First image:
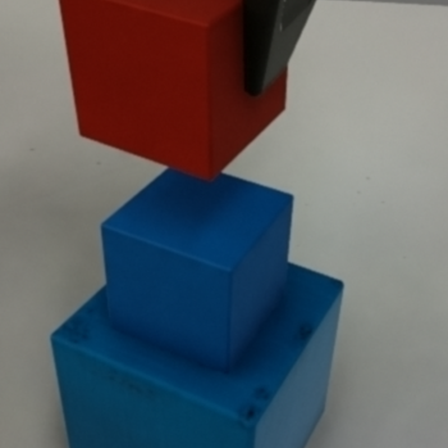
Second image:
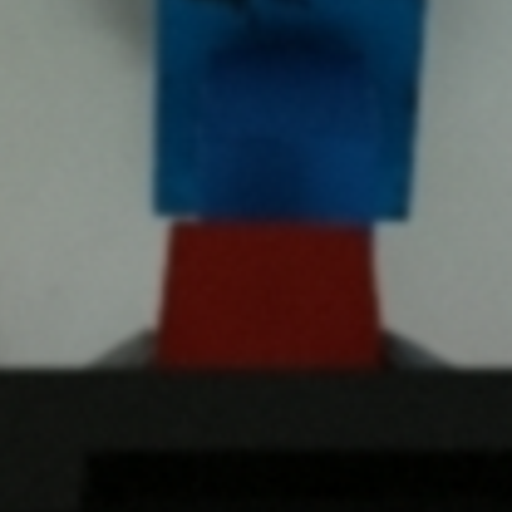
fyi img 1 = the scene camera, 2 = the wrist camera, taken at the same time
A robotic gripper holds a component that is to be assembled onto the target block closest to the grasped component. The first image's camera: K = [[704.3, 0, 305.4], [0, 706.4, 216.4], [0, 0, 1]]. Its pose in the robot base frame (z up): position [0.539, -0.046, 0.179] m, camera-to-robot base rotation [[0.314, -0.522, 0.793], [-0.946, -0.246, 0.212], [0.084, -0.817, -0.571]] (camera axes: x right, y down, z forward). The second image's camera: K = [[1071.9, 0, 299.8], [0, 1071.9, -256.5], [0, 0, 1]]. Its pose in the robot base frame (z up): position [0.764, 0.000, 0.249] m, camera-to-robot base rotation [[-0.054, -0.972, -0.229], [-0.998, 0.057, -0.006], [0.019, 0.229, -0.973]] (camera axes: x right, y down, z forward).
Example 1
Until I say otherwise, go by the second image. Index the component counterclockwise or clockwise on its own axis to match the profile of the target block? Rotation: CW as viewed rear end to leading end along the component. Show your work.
Across its leading end, its midline runs from [167, 299] to [361, 304]
Matched to the target block, that would run from [167, 301] to [362, 301]
So it's rolled about 2° clockwise
Answer: counterclockwise
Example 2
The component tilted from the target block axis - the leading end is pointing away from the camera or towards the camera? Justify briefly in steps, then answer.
If it were straight, the component would be seen about 41° from end-on
It's seen about 45° from end-on
Its rear end leans 45 - 41 = 4° away from the camera, so its leading end points towards the camera
Answer: towards
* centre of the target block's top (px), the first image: [201, 207]
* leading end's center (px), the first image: [187, 122]
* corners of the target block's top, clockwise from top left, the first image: [97, 223], [177, 157], [296, 193], [231, 270]
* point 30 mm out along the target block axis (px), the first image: [201, 71]
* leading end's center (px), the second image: [265, 301]
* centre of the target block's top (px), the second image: [287, 219]
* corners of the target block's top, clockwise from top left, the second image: [196, 137], [381, 140], [373, 298], [196, 296]
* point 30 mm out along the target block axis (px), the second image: [288, 365]
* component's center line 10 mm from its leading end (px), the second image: [265, 359]
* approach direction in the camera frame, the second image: [-0.02, -0.23, 0.97]
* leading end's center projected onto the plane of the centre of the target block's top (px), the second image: [266, 218]
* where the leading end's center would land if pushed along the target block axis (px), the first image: [188, 202]
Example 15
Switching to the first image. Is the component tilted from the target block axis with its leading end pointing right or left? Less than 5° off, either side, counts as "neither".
neither
